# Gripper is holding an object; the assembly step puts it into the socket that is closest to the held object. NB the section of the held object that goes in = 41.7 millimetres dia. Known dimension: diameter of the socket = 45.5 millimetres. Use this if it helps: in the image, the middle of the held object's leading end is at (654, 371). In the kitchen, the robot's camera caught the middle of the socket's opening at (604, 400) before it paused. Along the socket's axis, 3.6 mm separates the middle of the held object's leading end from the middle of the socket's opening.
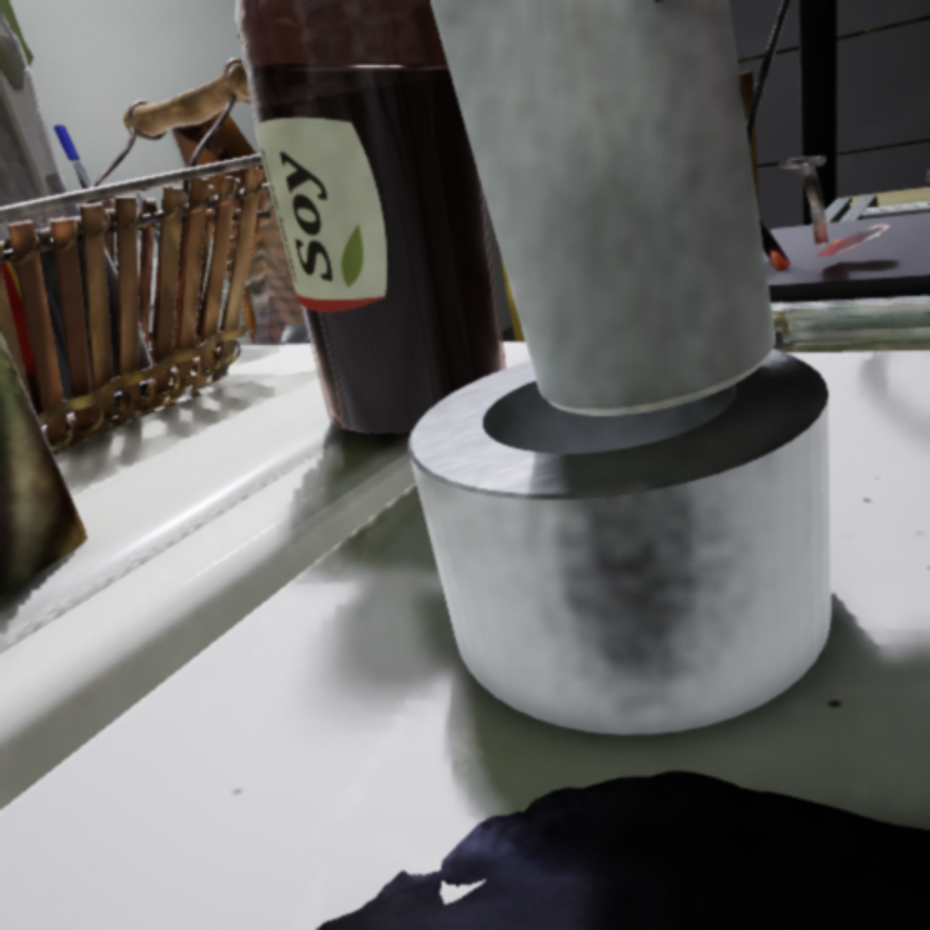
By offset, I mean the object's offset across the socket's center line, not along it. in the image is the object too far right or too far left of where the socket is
too far right
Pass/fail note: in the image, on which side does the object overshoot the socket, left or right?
Right
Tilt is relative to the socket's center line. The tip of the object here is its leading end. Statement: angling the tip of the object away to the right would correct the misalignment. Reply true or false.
false
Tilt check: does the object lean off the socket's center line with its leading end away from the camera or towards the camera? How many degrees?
1.0° away
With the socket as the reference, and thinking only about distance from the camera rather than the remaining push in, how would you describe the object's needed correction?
Closer to the camera
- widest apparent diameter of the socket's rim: 256 px
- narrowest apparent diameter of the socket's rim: 87 px
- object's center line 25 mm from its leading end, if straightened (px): (639, 230)
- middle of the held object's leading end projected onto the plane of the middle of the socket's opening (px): (656, 389)
